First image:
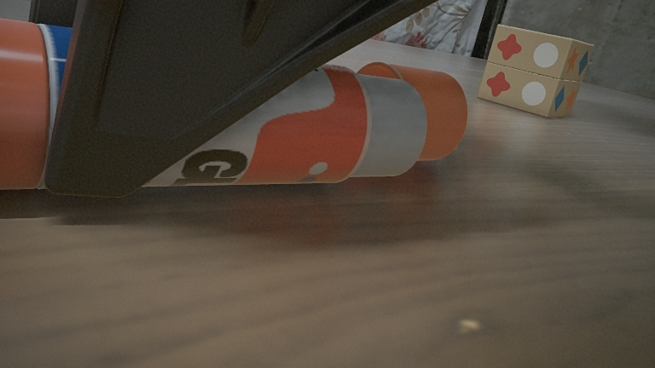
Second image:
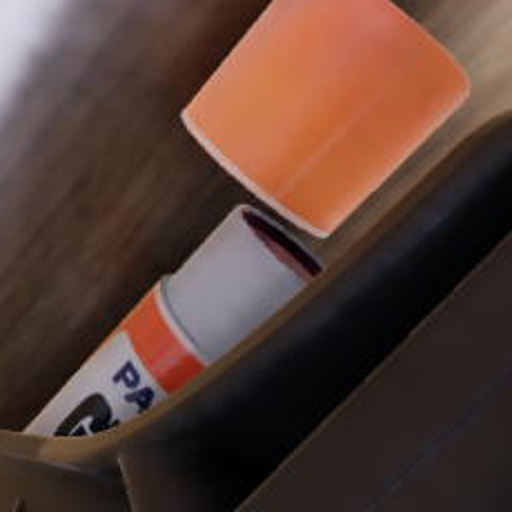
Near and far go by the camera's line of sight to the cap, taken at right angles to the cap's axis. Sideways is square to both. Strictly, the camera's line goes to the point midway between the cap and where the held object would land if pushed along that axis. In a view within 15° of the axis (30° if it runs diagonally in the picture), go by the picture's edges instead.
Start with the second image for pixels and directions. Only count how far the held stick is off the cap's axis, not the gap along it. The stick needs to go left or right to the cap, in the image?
Left
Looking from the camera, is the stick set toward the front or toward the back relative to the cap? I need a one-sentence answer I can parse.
It is set toward the back.
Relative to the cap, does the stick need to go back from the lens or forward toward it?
Forward toward the lens, 9.5 mm.
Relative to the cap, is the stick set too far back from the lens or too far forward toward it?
Too far back from the lens, 9.5 mm.
